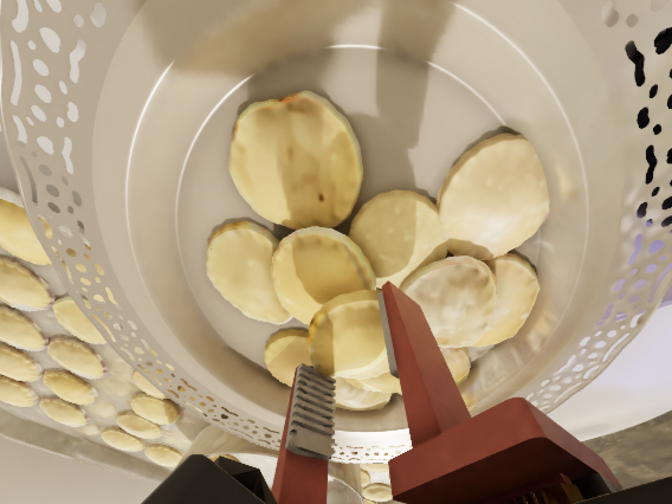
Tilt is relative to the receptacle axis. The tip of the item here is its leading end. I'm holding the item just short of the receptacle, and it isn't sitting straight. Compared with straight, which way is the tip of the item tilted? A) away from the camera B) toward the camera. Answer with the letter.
B
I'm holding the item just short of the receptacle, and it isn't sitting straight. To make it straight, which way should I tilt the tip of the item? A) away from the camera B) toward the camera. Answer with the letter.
A
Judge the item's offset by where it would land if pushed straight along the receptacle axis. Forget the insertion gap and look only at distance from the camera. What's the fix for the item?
Move it toward the camera.
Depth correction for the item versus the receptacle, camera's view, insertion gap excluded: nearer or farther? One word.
nearer
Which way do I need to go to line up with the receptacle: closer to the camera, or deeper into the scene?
Closer to the camera.
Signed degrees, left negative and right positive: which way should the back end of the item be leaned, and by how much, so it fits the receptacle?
-7.3°
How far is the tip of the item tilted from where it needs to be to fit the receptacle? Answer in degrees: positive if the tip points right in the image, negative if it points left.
-7.3°
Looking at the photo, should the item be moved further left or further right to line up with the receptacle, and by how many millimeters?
Further left, 11.7 mm
